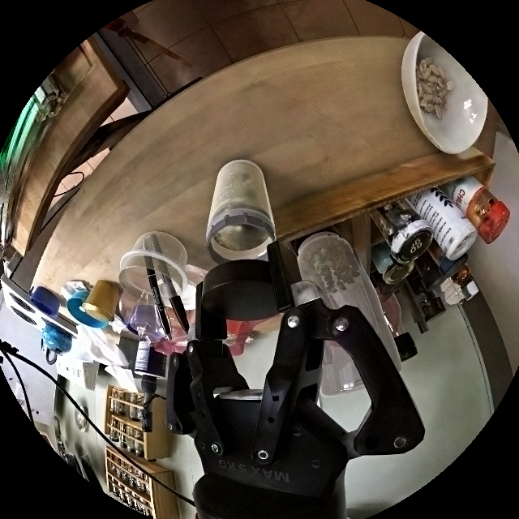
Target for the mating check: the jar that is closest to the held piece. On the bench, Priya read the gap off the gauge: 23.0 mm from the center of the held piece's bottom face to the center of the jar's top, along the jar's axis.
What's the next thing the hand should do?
Tilt the held piece's rear end 3° to the near side, pivoting on its leading end. Shift the held piece 2 mm left and 7 mm to the near side. Then slide it straight on.
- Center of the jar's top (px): (241, 250)
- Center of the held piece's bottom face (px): (246, 285)
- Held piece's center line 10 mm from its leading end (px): (246, 300)
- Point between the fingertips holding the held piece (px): (241, 266)
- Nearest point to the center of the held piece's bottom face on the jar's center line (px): (242, 278)
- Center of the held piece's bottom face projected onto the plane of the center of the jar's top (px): (245, 257)
